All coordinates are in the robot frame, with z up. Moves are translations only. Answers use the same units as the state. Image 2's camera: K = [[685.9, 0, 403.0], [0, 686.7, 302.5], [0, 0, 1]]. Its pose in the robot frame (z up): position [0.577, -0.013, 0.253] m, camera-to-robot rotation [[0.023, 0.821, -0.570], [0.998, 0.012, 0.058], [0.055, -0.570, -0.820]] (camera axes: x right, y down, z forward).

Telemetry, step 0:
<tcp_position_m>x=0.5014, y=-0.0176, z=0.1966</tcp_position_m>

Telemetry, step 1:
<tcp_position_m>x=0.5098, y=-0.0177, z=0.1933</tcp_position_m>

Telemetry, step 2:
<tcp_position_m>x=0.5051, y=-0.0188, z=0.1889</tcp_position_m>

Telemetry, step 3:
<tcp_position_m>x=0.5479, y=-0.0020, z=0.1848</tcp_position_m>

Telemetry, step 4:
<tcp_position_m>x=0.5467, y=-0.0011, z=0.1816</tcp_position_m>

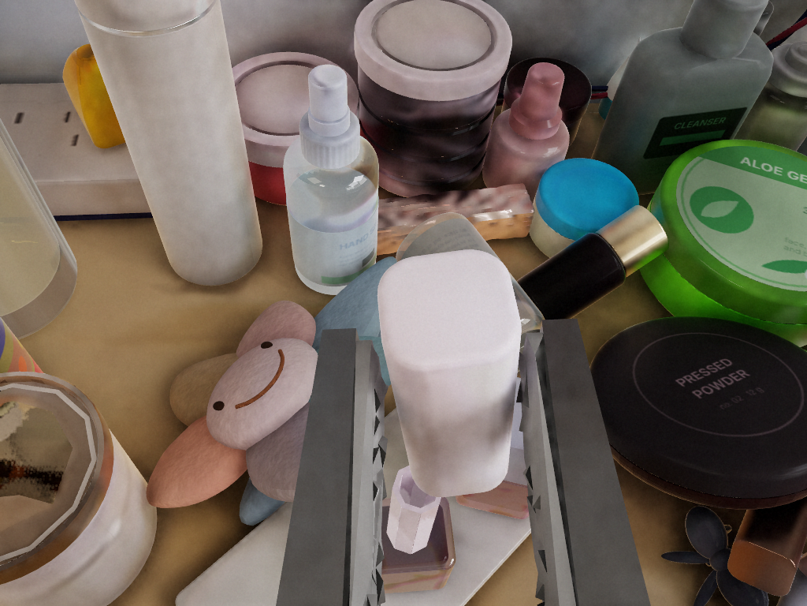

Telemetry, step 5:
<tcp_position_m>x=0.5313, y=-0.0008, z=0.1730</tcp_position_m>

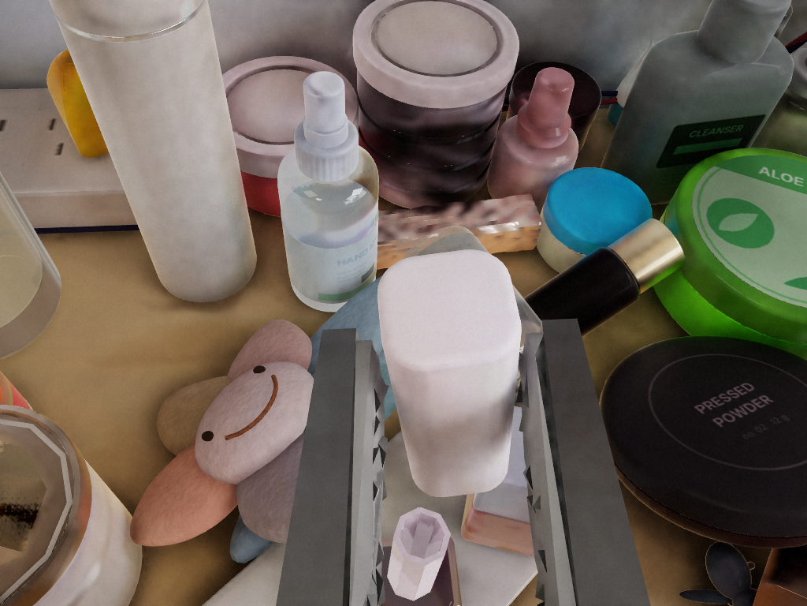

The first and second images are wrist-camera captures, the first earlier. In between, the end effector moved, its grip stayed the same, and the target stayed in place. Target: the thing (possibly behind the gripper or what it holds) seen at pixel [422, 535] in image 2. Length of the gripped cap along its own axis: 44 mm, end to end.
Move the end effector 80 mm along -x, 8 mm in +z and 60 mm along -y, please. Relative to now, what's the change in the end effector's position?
x=-0.0800, y=-0.0600, z=0.0080
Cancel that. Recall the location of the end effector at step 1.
x=0.5098, y=-0.0177, z=0.1933
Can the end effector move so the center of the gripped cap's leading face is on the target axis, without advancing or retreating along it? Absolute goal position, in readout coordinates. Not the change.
x=0.5270, y=-0.0015, z=0.1730
